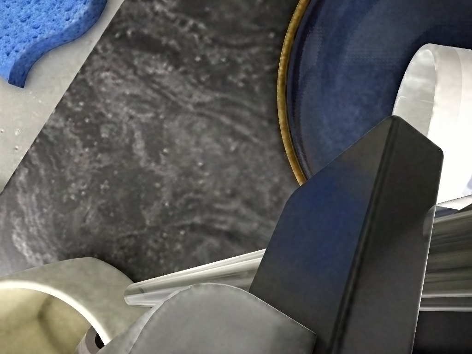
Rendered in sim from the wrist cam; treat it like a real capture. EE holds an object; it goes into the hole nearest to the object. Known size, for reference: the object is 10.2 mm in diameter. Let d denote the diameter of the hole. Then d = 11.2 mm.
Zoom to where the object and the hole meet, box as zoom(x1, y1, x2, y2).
zoom(50, 194, 210, 354)
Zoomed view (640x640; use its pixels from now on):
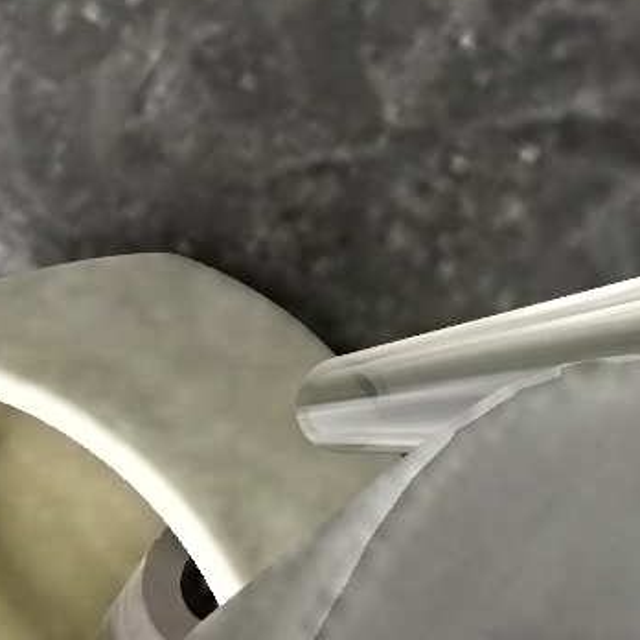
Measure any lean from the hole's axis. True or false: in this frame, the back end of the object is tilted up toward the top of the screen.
False
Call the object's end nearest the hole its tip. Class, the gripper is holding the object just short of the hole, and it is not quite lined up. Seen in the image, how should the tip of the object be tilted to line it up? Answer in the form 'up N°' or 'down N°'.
down 18°
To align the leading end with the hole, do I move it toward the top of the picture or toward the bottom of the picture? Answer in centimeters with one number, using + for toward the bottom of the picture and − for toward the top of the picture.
0.05
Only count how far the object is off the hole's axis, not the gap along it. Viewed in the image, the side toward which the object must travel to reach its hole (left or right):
Right
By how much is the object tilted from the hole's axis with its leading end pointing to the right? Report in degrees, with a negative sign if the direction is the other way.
3
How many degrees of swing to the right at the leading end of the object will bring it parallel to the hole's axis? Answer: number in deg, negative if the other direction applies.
-3
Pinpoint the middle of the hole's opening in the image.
(222, 582)
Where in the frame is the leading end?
(343, 404)
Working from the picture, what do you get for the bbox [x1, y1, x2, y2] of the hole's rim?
[180, 540, 264, 625]
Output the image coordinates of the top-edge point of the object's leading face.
(350, 356)
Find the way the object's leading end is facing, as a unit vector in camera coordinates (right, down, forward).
[-0.33, 0.23, 0.92]
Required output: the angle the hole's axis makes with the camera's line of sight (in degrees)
19°
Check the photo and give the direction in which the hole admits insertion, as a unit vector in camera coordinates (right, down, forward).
[-0.41, 0.51, 0.76]
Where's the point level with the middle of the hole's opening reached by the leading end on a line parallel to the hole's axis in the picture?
(208, 577)
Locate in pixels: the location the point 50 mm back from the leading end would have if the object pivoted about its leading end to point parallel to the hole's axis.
(486, 219)
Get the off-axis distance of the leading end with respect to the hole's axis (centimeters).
0.20 cm
